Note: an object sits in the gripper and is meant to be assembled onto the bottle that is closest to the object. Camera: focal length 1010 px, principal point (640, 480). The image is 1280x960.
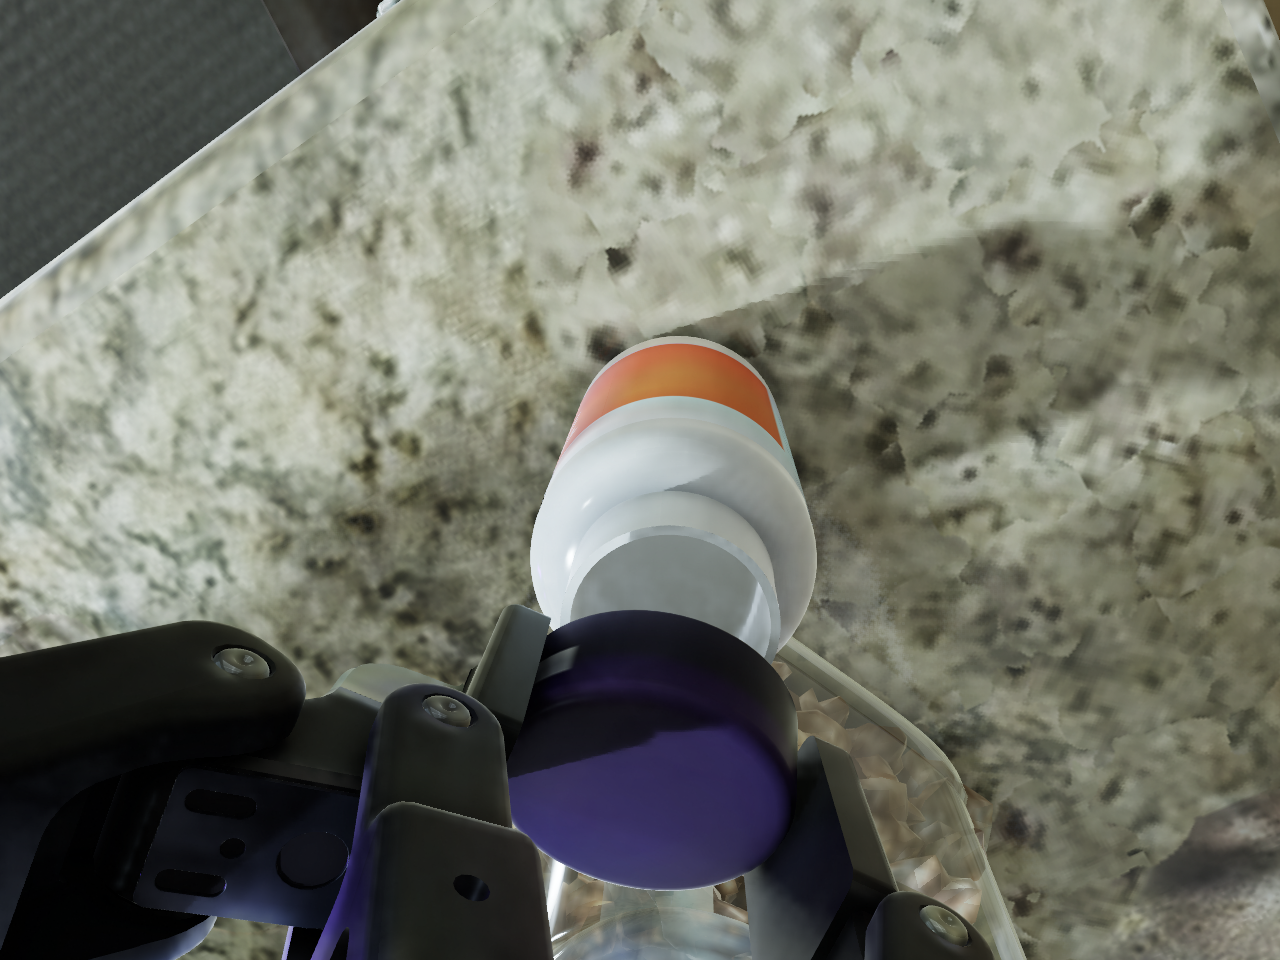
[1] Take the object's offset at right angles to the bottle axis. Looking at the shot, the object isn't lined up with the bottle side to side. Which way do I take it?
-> Right
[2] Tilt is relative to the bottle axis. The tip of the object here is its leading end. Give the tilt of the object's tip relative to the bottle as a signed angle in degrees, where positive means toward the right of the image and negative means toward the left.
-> +5°
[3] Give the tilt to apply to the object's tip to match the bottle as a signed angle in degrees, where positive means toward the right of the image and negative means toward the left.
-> -5°
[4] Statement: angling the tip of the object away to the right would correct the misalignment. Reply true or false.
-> false
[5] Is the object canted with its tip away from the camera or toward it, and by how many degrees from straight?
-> Tip toward the camera, 15°
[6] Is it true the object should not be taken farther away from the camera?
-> Yes
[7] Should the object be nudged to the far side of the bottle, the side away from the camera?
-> No
